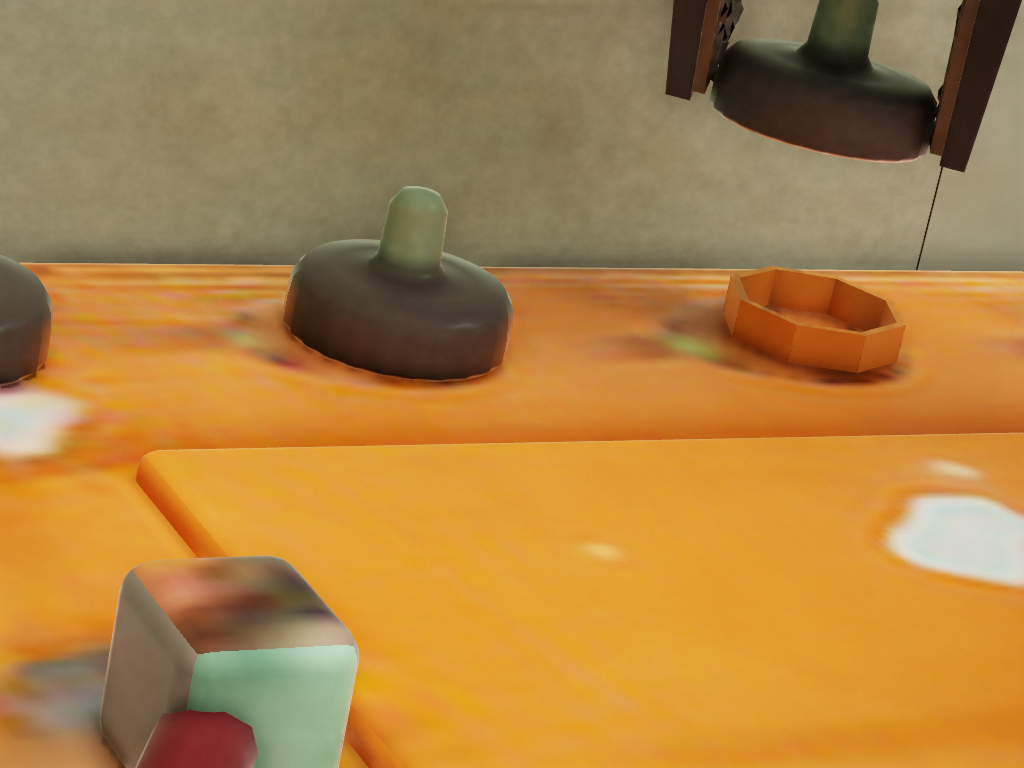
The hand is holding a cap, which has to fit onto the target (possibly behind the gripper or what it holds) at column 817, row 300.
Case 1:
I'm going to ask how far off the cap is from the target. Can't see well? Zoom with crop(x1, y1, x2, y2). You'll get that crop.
crop(494, 0, 1024, 530)
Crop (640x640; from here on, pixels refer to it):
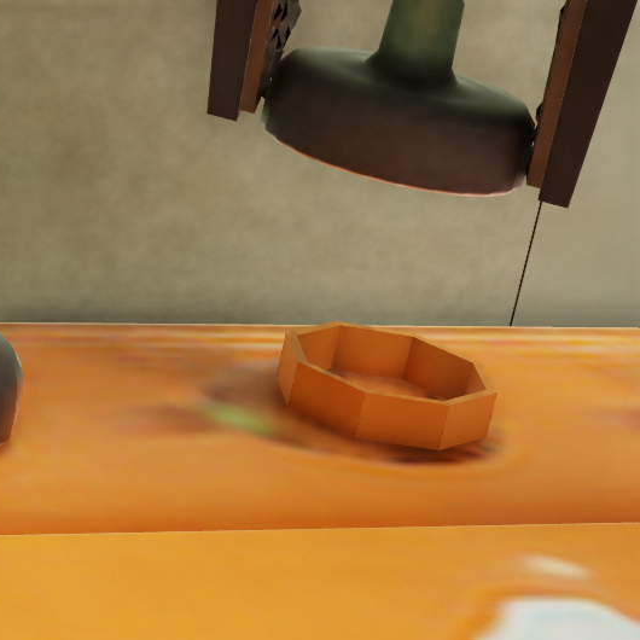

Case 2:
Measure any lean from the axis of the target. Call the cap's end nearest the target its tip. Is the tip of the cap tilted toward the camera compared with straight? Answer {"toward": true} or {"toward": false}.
{"toward": true}

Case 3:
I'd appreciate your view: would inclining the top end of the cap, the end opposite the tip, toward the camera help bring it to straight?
Yes

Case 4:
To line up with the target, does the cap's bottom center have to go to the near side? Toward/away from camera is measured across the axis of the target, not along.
no

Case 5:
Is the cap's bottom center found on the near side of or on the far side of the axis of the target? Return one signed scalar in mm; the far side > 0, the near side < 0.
-13.6

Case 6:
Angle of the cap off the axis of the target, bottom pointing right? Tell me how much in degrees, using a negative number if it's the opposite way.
-1.0
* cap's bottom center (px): [390, 156]
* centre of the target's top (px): [391, 362]
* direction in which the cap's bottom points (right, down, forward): [-0.21, 0.93, 0.30]
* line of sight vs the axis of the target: 71.7°
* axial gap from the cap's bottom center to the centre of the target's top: 32.4 mm
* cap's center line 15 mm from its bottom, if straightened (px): [415, 48]
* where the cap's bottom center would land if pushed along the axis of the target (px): [337, 382]
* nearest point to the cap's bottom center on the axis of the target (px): [443, 141]
